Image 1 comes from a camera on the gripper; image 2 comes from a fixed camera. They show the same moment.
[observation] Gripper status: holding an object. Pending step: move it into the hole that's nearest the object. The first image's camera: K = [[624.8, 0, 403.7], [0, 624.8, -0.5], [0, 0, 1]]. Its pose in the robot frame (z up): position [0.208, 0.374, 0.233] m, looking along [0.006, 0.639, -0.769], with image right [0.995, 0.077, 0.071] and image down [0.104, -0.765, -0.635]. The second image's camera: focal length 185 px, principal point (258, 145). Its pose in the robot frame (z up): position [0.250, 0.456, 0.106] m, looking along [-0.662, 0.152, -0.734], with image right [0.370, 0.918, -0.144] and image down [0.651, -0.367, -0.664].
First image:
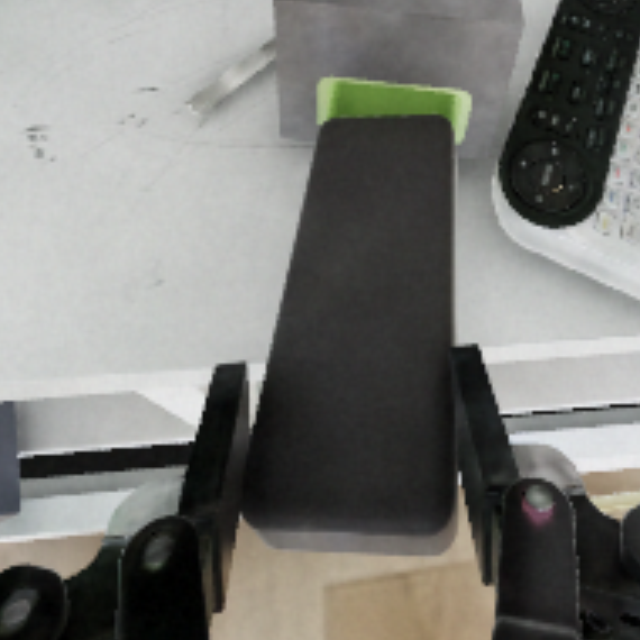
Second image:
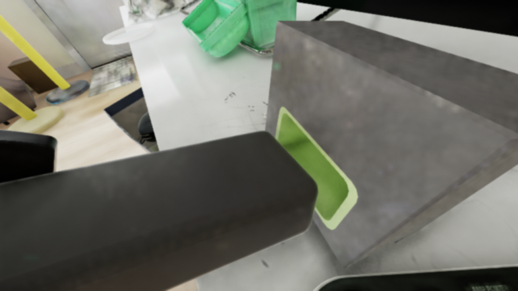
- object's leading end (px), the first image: (389, 133)
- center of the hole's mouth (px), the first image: (392, 112)
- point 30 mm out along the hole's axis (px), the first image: (385, 184)
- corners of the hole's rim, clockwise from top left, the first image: (327, 80), (463, 94), (453, 142), (326, 129)
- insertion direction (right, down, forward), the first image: [0.06, -0.61, 0.79]
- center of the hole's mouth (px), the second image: (303, 162)
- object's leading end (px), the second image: (289, 171)
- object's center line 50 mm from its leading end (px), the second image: (166, 207)
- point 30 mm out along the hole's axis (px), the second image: (236, 180)
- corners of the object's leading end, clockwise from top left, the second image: (270, 129), (323, 184), (313, 225), (269, 164)
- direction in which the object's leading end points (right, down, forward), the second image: [0.93, -0.21, 0.30]
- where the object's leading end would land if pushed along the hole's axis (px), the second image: (300, 168)
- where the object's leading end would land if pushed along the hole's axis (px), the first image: (391, 120)
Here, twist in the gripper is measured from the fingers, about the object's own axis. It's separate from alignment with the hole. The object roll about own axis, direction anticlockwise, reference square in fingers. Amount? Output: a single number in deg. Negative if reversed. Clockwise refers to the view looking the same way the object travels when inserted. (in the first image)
9
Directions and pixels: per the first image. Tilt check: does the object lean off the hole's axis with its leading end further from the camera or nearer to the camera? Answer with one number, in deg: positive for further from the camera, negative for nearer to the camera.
0
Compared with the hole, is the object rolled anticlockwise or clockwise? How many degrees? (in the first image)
anticlockwise, 11°
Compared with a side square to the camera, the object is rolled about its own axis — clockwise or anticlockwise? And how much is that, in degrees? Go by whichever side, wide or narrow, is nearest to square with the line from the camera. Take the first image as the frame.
anticlockwise, 11°
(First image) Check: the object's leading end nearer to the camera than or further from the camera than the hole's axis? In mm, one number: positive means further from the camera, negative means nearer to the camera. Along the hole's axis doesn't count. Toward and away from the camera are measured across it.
4.6
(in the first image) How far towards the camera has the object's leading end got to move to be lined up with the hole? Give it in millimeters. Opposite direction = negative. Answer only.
4.6
